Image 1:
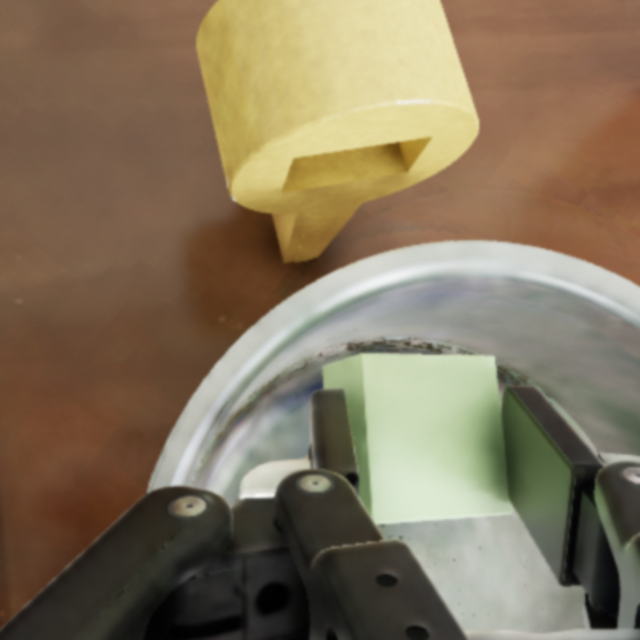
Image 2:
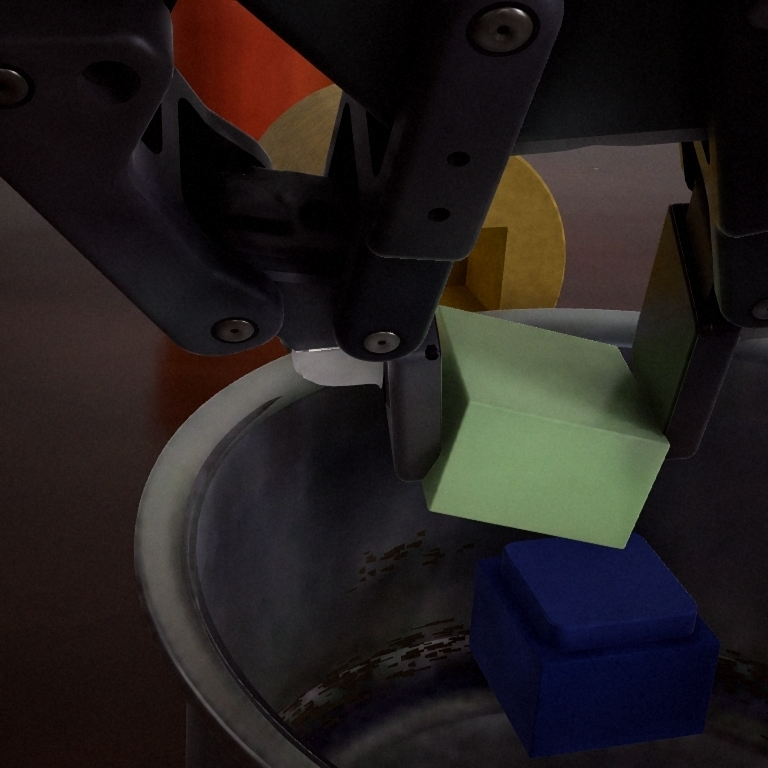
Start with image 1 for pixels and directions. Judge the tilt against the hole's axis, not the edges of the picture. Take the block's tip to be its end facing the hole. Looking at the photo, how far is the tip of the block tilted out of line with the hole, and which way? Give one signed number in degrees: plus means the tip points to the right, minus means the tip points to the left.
11°
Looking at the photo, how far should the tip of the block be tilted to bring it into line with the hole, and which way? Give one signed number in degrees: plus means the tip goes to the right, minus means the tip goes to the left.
-11°
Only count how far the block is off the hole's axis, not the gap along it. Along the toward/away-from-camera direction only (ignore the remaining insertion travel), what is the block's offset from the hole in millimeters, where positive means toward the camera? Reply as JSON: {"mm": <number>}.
{"mm": 2.7}
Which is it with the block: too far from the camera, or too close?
Too close to the camera, 2.7 mm.
